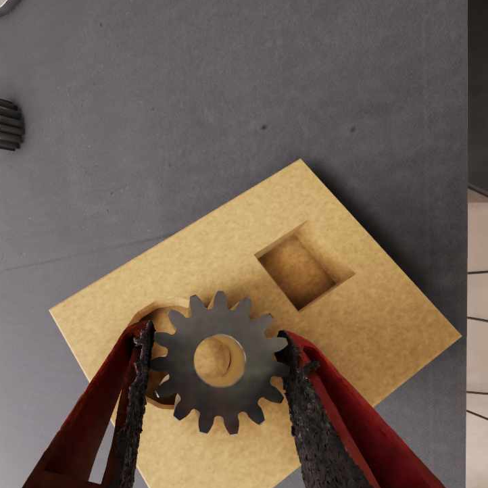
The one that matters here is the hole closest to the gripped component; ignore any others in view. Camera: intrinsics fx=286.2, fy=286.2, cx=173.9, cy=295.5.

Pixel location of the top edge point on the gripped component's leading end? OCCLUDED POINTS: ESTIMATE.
(209, 303)
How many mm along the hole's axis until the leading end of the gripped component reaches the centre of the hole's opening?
Unclear when looking along the axis: roughly 3 to 16 mm. A side view would settle it.
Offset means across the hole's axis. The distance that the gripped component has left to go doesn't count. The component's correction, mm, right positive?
-13.9 mm
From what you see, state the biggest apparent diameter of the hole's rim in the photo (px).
112 px
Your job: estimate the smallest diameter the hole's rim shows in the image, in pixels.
109 px
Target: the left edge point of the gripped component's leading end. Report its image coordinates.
(155, 358)
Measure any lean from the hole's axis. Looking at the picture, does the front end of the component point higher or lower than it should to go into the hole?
higher
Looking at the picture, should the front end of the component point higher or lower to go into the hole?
lower
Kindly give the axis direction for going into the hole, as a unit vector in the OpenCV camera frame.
[0.00, 0.25, 0.97]
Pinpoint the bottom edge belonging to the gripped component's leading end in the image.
(212, 416)
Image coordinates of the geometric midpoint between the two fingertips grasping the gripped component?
(214, 341)
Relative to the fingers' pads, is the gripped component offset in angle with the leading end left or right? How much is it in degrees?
0°
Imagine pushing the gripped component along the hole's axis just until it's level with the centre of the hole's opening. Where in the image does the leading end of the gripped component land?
(209, 358)
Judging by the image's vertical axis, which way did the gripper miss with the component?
Down
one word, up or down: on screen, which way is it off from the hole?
down
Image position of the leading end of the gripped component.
(210, 358)
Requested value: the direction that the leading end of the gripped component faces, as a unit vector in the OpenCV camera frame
[0.02, 0.19, 0.98]
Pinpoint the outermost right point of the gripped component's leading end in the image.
(266, 358)
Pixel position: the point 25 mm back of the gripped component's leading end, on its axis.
(219, 360)
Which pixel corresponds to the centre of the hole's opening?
(174, 351)
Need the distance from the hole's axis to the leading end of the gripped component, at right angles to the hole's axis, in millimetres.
14.2 mm
